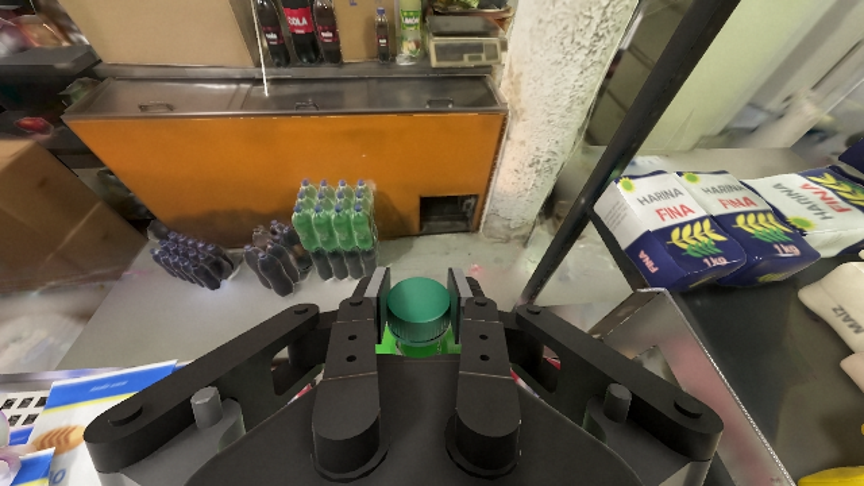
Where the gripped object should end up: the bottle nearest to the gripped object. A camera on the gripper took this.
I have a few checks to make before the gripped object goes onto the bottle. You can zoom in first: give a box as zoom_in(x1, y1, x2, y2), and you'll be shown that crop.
zoom_in(340, 270, 480, 410)
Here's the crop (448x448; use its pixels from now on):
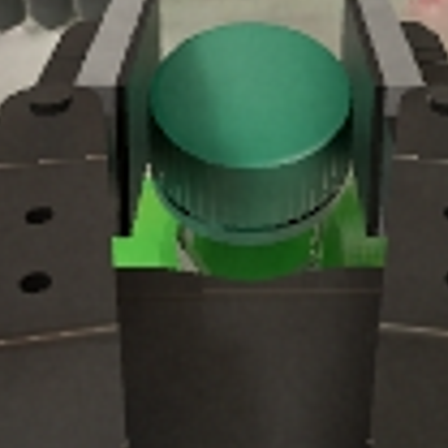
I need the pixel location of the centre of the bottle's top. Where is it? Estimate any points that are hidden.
(253, 218)
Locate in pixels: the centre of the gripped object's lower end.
(250, 160)
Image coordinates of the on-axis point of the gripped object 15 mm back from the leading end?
(251, 92)
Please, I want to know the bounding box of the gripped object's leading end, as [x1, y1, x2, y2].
[150, 88, 349, 244]
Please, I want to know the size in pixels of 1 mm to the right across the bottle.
6.0
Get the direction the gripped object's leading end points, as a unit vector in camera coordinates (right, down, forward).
[-0.03, 0.82, 0.57]
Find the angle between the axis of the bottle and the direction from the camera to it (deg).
21.7°
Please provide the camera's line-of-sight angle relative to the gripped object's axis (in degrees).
40.5°
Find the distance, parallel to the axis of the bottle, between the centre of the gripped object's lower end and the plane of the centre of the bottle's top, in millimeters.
14.4 mm
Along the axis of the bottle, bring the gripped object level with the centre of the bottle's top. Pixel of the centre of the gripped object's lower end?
(249, 197)
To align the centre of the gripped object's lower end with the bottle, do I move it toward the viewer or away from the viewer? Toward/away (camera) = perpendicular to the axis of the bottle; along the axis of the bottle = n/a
Toward
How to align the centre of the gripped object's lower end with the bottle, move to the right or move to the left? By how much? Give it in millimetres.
Right, 0.6 mm
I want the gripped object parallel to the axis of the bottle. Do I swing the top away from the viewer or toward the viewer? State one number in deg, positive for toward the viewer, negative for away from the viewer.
15.5
